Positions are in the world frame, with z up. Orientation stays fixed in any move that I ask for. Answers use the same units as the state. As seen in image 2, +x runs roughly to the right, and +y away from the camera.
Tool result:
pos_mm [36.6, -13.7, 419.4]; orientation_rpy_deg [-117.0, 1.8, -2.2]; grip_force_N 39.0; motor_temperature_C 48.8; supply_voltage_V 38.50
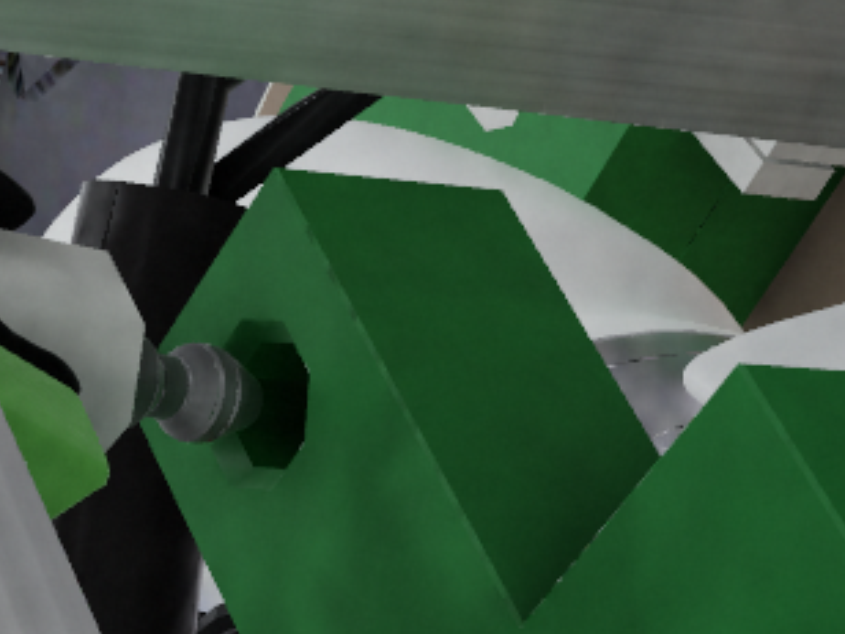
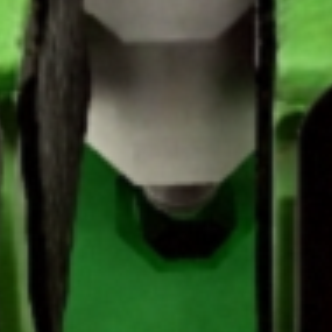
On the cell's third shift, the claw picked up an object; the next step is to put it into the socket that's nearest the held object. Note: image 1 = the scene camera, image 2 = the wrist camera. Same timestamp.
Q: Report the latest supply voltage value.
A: 38.50 V

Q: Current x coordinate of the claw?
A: 36.6

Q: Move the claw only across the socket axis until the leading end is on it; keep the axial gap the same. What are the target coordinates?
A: [36.7, -13.7, 419.4]
